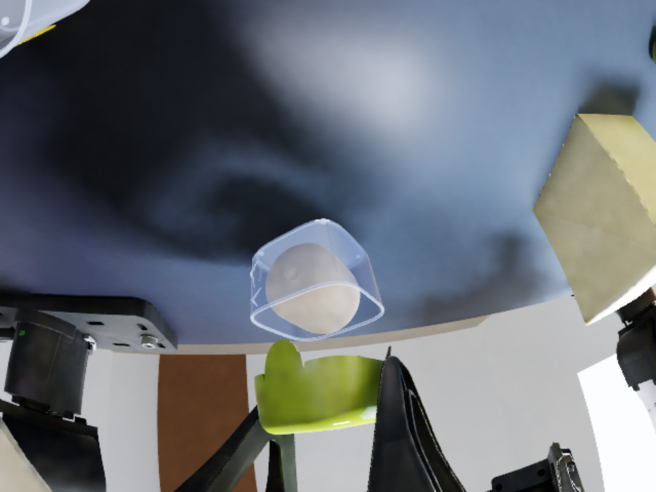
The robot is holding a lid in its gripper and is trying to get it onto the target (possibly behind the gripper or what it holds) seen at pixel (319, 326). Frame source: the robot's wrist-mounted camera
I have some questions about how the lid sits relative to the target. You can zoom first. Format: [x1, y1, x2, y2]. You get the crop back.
[210, 270, 420, 480]
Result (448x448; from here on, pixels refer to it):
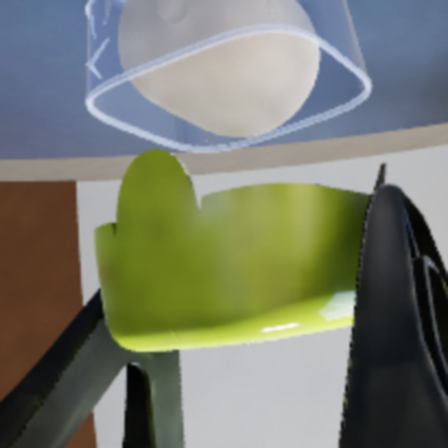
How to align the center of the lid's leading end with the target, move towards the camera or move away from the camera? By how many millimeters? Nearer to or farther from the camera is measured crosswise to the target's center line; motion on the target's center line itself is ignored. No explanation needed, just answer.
Away, 0.1 mm
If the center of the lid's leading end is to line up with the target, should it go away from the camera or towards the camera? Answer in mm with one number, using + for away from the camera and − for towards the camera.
+0.1
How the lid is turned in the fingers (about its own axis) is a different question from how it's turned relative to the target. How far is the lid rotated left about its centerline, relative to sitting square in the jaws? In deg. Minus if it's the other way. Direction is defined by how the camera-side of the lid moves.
+7
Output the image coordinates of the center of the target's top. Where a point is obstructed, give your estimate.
(233, 121)
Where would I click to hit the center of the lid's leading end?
(239, 171)
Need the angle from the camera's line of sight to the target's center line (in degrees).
69 deg
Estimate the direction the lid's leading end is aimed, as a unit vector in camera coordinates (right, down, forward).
[-0.14, -0.81, 0.58]
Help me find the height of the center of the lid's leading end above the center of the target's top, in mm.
9.9 mm
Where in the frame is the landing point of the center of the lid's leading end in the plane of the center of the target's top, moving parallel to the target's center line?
(232, 121)
